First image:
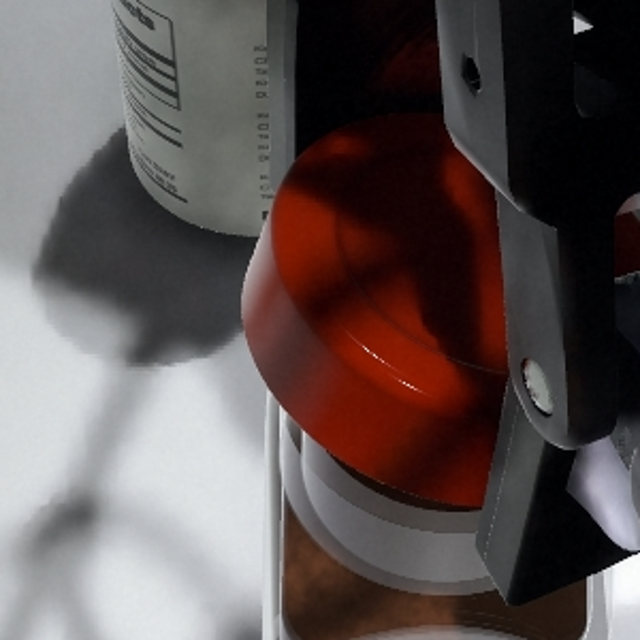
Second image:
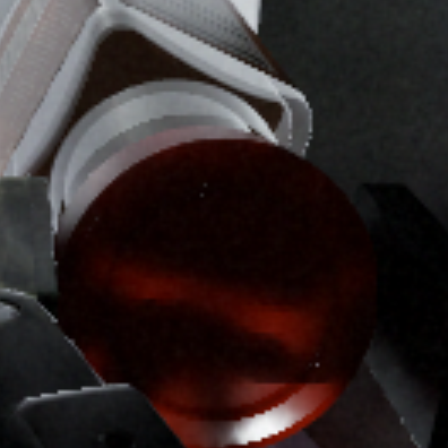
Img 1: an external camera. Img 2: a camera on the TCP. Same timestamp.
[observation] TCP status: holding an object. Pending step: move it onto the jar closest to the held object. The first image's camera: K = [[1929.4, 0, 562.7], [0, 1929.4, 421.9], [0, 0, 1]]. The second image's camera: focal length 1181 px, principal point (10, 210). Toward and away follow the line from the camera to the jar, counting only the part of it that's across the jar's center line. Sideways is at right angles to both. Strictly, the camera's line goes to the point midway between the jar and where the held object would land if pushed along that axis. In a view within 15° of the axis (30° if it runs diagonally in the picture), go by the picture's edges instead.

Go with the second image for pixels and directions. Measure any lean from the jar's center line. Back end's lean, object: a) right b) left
a
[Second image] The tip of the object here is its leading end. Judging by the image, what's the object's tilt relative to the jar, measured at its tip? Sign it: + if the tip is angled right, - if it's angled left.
-6°
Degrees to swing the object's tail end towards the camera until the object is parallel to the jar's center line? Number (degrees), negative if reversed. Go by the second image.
-14
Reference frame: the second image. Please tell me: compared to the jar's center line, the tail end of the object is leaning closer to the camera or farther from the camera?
closer
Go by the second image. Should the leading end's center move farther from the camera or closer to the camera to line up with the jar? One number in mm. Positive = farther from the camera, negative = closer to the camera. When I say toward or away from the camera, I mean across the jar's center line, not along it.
-2.2
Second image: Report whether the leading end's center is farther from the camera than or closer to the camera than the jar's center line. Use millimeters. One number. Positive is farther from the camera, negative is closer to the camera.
2.2
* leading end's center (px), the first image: (444, 342)
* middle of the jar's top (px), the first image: (450, 385)
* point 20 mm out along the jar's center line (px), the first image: (464, 278)
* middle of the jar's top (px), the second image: (181, 232)
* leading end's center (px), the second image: (199, 278)
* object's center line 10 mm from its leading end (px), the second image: (213, 295)
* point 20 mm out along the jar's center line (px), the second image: (207, 298)
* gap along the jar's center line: 10.7 mm
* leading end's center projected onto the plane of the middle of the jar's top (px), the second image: (186, 244)
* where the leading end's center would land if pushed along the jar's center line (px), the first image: (438, 396)
